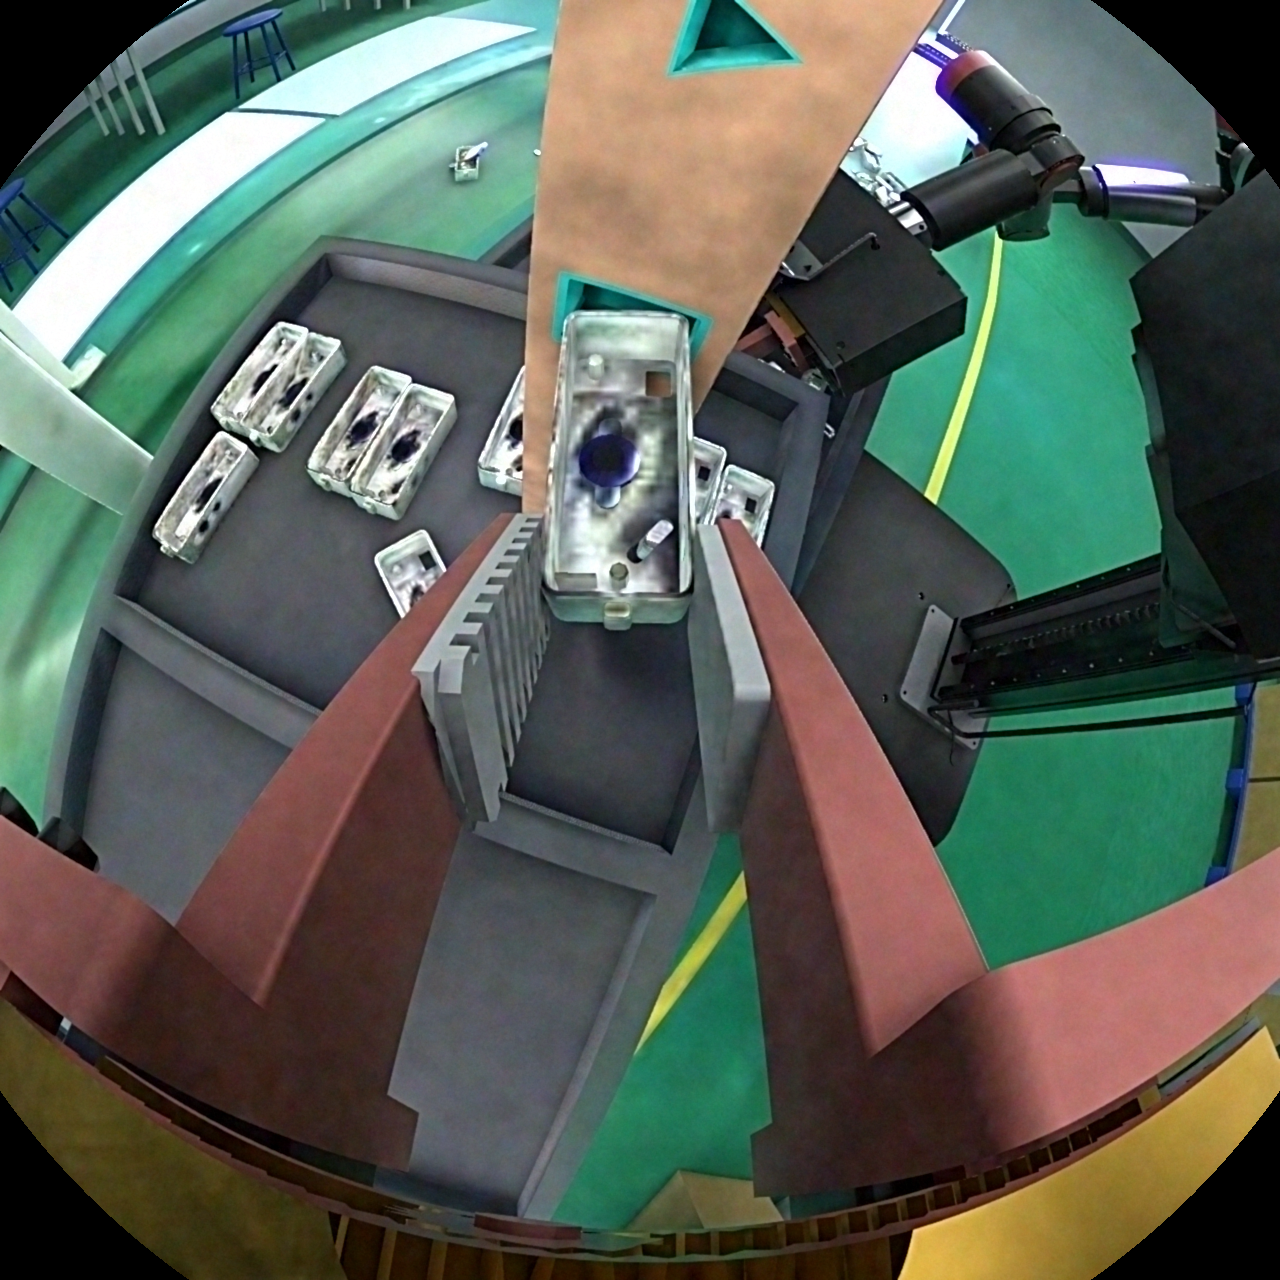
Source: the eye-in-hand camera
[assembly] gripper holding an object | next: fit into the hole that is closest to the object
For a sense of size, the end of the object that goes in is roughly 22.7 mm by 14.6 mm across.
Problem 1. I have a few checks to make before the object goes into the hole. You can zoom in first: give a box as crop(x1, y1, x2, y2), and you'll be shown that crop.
crop(250, 240, 850, 840)
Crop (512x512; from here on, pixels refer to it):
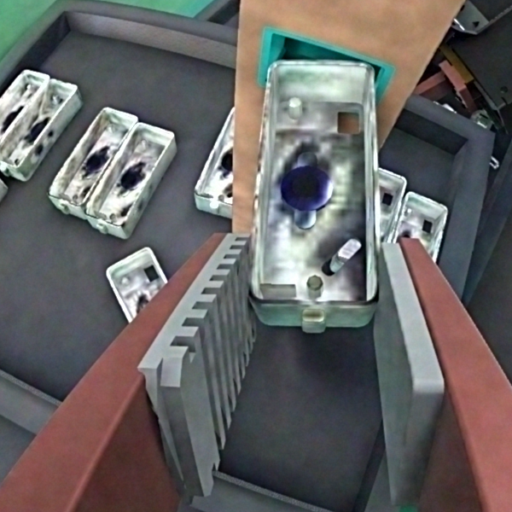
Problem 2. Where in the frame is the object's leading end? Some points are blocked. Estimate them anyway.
(321,77)
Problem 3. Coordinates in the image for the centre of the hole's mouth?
(321,75)
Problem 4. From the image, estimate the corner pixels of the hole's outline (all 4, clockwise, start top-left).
(272,32), (385,68), (364,115), (265,84)
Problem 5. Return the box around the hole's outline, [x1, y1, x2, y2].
[265, 32, 385, 115]
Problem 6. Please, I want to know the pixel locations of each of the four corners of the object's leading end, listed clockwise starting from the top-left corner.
(276,56), (367,57), (362,99), (280,97)
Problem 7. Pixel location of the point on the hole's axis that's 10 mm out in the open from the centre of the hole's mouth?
(309,104)
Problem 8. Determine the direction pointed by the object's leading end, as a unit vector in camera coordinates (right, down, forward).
[0.01, -0.98, 0.21]
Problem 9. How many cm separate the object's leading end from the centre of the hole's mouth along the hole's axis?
0.1 cm
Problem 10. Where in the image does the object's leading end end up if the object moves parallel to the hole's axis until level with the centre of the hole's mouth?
(323,74)
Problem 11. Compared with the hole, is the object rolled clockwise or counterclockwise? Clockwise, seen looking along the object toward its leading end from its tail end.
counterclockwise
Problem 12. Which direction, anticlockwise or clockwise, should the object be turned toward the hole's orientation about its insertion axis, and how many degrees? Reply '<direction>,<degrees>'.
clockwise,10
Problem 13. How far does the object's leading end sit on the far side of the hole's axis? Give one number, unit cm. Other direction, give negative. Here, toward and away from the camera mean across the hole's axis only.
-0.1
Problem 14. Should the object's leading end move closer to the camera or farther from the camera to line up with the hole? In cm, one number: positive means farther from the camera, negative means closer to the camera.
0.1
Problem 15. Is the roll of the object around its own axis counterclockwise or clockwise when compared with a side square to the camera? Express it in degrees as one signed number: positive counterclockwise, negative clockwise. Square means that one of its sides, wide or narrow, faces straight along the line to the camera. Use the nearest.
1
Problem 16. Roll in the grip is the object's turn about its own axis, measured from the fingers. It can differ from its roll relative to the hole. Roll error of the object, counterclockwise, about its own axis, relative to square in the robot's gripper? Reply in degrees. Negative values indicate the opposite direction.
-1
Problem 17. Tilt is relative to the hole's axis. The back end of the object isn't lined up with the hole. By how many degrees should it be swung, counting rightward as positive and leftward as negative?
-14°
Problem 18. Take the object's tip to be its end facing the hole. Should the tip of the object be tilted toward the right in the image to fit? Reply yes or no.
yes
